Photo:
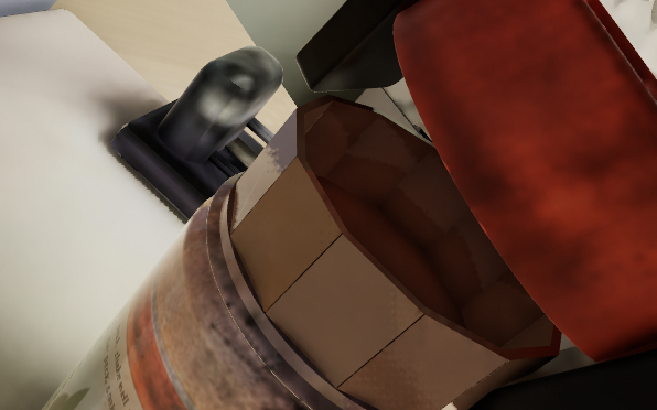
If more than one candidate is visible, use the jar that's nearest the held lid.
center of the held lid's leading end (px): (507, 173)
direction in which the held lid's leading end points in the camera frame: [-0.72, 0.50, 0.48]
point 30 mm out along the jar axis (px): (596, 52)
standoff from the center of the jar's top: 10 mm
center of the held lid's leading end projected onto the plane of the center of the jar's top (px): (458, 219)
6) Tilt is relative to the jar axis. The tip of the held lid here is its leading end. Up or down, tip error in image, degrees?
Up 15°
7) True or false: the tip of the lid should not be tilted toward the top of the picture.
True
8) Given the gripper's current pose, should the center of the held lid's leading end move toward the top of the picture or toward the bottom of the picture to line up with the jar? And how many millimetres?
up, 4 mm
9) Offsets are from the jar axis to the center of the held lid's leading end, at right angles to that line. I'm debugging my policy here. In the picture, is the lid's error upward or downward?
Downward
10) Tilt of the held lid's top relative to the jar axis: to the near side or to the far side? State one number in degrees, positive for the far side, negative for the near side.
4
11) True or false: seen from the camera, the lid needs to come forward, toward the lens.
True
